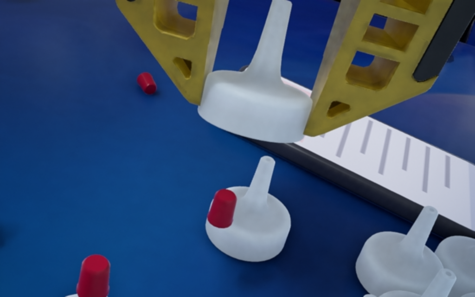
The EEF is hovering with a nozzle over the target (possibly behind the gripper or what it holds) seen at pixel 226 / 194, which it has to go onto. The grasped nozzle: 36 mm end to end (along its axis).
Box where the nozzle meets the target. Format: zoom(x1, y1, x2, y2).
zoom(150, 40, 370, 260)
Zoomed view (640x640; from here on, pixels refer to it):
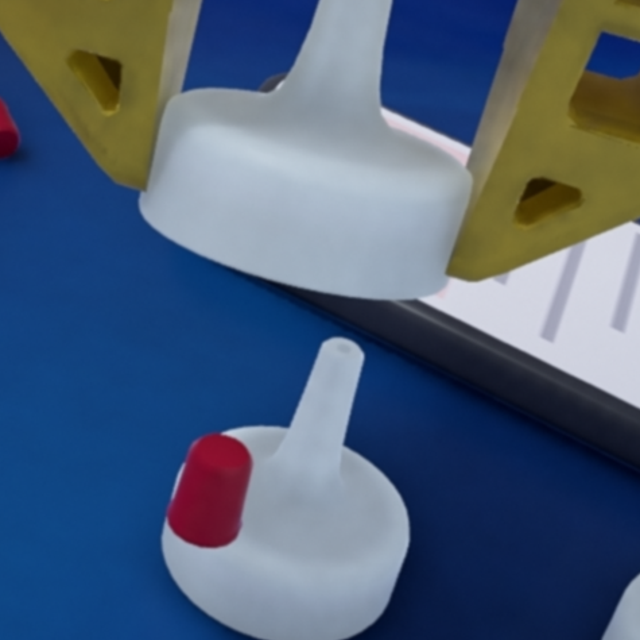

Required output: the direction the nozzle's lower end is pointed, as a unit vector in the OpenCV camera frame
[-0.24, 0.92, 0.30]

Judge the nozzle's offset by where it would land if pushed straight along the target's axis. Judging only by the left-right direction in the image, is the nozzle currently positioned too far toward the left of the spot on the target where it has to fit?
No

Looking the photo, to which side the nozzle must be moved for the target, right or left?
Left

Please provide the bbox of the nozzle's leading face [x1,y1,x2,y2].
[139, 188, 448, 300]

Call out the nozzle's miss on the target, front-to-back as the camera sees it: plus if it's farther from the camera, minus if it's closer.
+1 mm

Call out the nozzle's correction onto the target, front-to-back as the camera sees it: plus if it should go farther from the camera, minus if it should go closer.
-1 mm

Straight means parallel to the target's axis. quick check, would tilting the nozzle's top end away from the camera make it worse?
yes

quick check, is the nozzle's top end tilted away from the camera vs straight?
yes

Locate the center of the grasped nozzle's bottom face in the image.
(294, 240)

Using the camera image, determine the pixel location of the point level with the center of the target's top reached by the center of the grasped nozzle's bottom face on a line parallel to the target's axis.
(235, 445)

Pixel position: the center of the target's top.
(223, 450)

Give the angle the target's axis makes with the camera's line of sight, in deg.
53°
